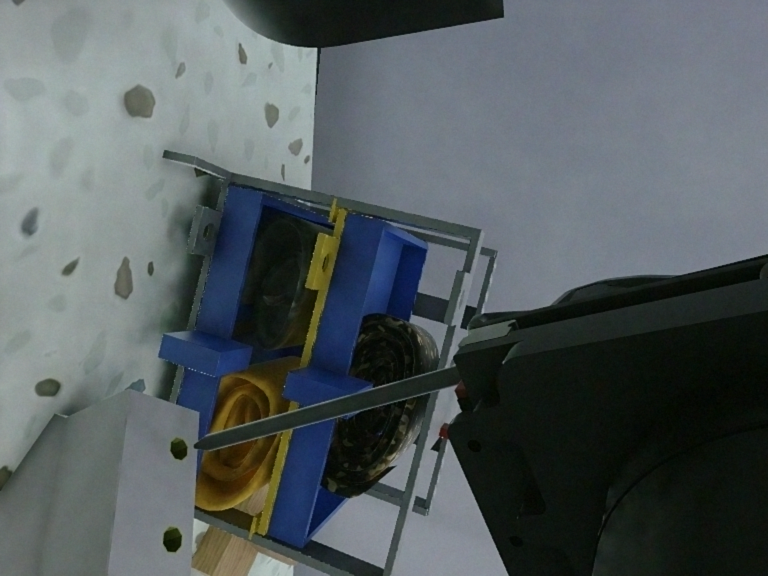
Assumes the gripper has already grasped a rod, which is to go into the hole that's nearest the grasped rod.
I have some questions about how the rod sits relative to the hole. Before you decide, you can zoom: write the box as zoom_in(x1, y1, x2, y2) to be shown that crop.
zoom_in(140, 380, 280, 520)
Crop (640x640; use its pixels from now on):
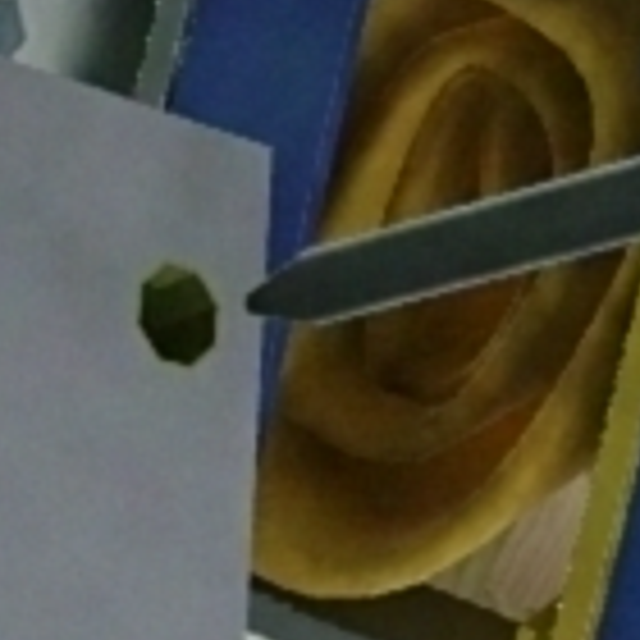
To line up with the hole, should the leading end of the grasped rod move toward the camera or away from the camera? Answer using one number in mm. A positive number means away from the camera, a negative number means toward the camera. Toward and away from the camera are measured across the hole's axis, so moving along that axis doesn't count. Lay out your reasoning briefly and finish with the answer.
Leading end at (251, 304), hole at (178, 315)
Gap along the axis ≈ 12.0 mm
Pushed straight in, it lands at (155, 341)
Its miss has a component of 30.2 px toward the camera
Scale that way ≈ 8.57 px/mm
Offset = 30.2 / 8.57 = 3.5 mm
Answer: 3.5
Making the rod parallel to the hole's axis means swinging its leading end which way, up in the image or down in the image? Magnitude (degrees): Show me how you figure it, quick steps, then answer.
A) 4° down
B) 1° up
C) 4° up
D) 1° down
Leading end at (251, 304)
30 mm back along its center line: (515, 232)
If it were straight, that would be at (508, 205)
The difference has a component of 27.4 px down in the image
At about 11.99 px/mm, that's 27.4 / 11.99 = 2.3 mm
Its rear end leans asin(2.3 / 30) = 4° that way, so its leading end points up in the image
Answer: A
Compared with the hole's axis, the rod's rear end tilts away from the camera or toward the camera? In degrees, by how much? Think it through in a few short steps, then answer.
If it were straight, the rod would be seen about 46° from end-on
It's seen about 46° from end-on
Its rear end leans 46 - 46 = 0°
Answer: 0°
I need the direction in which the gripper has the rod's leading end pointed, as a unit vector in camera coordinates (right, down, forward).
[-0.87, 0.31, 0.38]
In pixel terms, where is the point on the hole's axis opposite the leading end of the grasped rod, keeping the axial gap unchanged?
(273, 278)
